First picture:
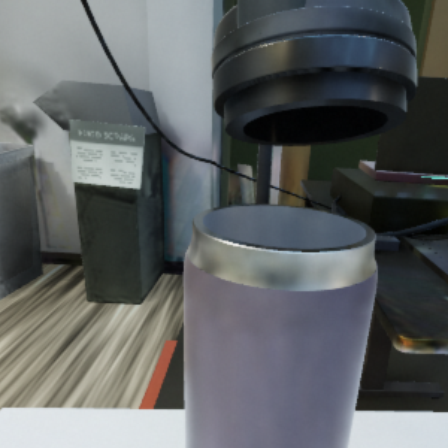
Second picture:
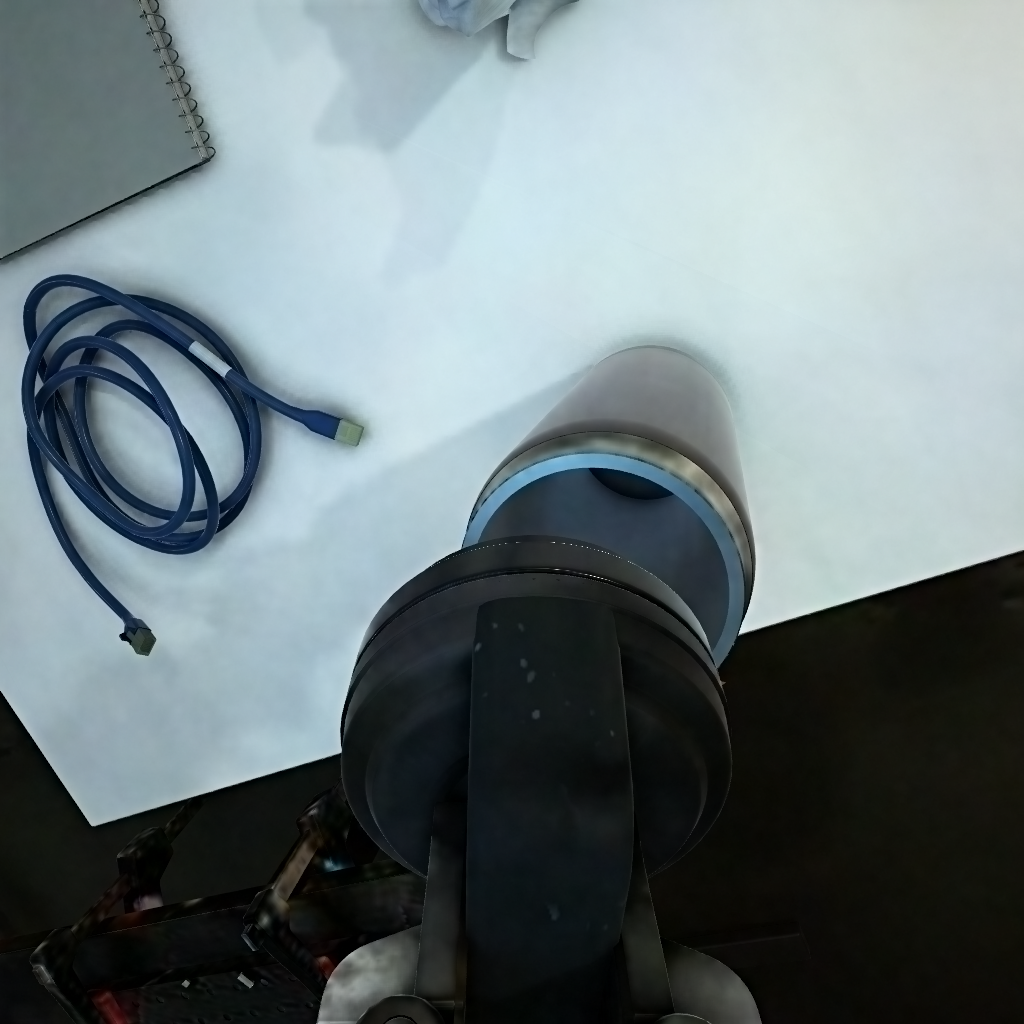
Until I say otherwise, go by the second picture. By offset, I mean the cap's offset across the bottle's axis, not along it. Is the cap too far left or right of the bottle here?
left
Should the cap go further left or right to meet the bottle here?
right
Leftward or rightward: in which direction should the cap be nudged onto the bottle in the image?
Rightward
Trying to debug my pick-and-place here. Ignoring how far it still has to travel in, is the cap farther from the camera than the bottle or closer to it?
Farther
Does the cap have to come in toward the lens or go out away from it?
in
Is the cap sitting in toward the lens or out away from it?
out
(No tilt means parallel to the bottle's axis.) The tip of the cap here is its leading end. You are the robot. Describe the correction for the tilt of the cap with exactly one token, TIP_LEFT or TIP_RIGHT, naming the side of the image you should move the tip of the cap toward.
TIP_RIGHT
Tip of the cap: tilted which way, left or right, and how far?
15.1° to the left
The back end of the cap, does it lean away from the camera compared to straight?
Yes
